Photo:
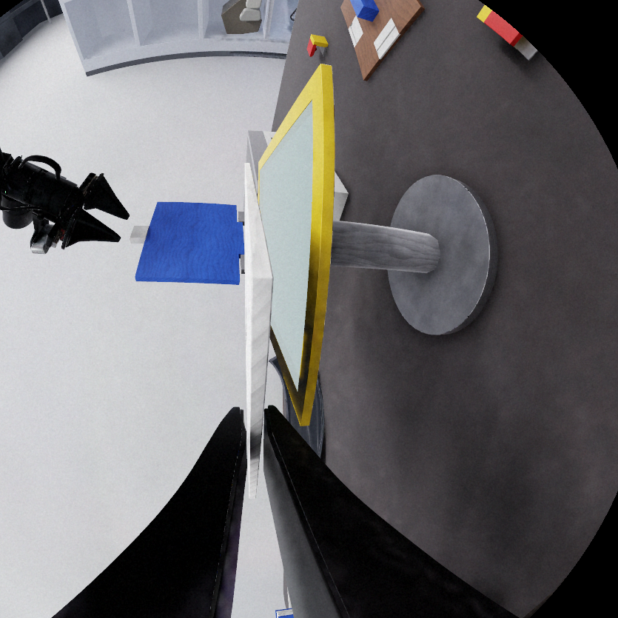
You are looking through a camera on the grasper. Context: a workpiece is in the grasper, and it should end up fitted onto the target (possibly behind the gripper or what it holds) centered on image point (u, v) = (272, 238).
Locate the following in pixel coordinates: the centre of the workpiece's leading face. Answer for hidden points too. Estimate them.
(252, 301)
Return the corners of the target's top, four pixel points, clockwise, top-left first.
(320, 61), (300, 428), (256, 300), (258, 161)
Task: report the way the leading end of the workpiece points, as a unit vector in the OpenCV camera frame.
[1.00, -0.01, 0.02]
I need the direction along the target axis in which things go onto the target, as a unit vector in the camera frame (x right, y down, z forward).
[1.00, -0.02, 0.08]
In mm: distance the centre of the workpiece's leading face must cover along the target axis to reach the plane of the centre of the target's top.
11 mm
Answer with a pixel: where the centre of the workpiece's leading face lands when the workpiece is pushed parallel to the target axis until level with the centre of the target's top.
(276, 301)
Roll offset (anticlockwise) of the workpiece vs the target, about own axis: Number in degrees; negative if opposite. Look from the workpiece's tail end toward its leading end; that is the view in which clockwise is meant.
-18
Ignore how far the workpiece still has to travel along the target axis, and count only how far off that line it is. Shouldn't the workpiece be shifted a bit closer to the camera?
No
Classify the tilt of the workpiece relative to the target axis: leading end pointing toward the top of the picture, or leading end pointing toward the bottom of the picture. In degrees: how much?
0 degrees
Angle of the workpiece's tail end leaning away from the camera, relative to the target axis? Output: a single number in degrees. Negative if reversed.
3
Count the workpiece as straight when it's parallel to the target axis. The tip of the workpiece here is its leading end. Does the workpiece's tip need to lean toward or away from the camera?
It needs to lean away from the camera.
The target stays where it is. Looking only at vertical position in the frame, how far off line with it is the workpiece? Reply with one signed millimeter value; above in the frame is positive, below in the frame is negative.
-30 mm
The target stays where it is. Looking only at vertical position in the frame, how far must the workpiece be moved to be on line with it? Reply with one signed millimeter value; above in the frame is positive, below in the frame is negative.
+30 mm
